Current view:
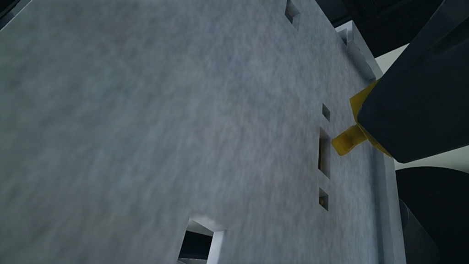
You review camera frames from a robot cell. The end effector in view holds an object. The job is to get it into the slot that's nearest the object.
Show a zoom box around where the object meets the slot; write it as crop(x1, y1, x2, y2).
crop(270, 110, 380, 220)
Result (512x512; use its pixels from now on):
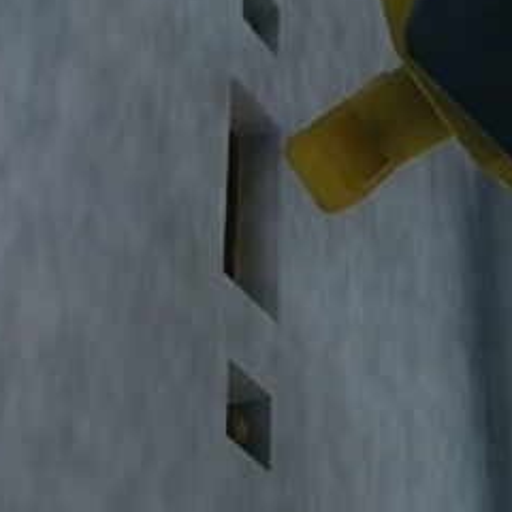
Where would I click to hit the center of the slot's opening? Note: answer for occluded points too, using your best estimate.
[255, 194]
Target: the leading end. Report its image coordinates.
[340, 151]
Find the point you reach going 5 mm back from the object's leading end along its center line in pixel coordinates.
[389, 122]
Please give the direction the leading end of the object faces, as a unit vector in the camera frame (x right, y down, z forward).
[-0.60, 0.49, 0.63]
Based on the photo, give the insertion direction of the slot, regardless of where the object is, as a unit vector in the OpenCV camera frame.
[-0.73, 0.29, 0.61]
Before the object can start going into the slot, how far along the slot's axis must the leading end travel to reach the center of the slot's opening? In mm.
12.7 mm
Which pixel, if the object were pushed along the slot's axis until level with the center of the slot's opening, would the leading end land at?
[206, 190]
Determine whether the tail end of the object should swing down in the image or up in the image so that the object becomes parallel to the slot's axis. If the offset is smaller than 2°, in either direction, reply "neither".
down
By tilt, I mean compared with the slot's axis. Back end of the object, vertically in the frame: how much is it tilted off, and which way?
13°, up
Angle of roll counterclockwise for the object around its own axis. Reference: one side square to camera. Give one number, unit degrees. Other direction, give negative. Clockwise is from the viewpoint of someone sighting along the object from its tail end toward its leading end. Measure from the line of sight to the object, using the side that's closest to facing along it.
3
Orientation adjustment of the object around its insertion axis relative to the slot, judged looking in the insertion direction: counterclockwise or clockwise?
counterclockwise
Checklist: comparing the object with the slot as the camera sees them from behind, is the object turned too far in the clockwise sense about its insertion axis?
Yes
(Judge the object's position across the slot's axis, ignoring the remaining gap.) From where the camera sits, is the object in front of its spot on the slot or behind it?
in front
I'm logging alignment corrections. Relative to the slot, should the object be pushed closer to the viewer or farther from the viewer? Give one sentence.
It should be pushed farther from the viewer.
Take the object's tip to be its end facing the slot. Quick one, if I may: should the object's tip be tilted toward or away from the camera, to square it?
Toward
